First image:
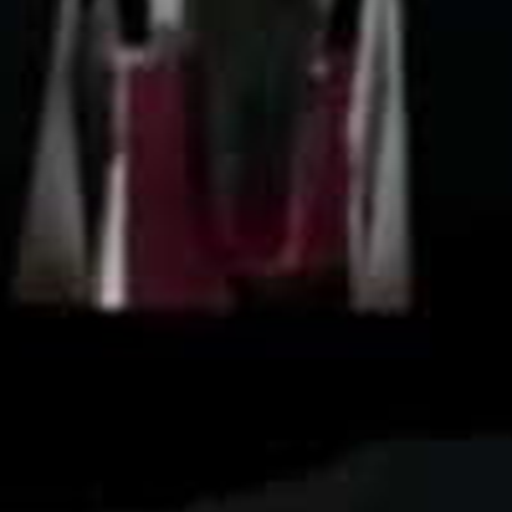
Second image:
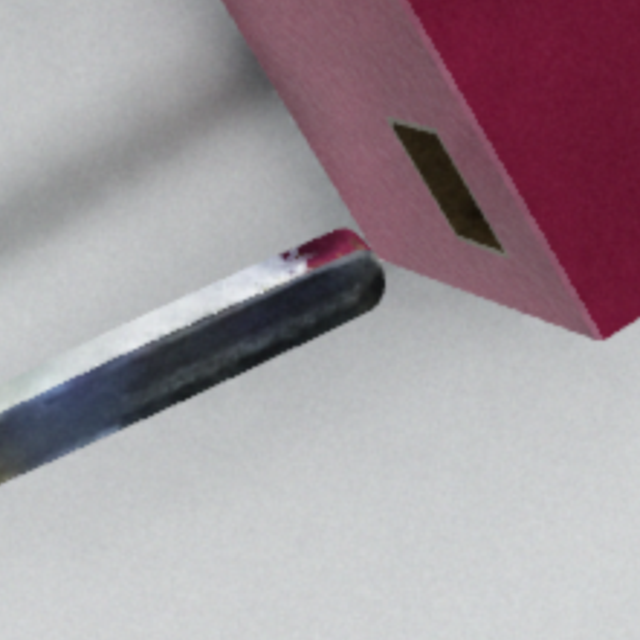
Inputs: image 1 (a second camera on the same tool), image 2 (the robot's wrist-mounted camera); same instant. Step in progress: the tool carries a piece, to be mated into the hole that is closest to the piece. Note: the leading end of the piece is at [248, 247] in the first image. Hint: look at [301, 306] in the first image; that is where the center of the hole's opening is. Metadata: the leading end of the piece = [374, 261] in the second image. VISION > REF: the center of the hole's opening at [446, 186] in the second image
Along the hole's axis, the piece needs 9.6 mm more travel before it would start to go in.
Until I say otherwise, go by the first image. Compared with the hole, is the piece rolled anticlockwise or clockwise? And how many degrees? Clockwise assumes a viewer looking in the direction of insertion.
23° clockwise

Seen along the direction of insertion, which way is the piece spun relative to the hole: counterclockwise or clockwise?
It's spun clockwise.

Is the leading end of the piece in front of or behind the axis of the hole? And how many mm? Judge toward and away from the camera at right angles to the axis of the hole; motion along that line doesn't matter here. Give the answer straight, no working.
3.4 mm behind

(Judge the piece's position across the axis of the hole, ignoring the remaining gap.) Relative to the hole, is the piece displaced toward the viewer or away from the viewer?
Away from the viewer

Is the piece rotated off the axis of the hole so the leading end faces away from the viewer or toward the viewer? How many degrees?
3° toward

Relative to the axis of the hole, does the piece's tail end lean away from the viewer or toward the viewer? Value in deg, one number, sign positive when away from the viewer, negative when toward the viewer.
3

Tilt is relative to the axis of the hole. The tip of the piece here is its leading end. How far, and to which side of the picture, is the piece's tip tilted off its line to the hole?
9° to the left
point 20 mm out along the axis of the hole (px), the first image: [283, 225]
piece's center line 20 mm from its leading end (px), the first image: [256, 137]
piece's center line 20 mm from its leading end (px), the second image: [205, 338]
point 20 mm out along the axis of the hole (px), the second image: [288, 291]
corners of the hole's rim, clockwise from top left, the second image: [389, 122], [434, 130], [505, 252], [457, 237]
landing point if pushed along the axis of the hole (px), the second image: [448, 211]
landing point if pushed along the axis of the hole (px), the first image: [259, 285]

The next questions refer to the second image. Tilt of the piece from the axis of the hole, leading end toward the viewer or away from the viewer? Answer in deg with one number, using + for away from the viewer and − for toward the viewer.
0

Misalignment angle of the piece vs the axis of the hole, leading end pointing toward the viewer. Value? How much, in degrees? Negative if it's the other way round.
0
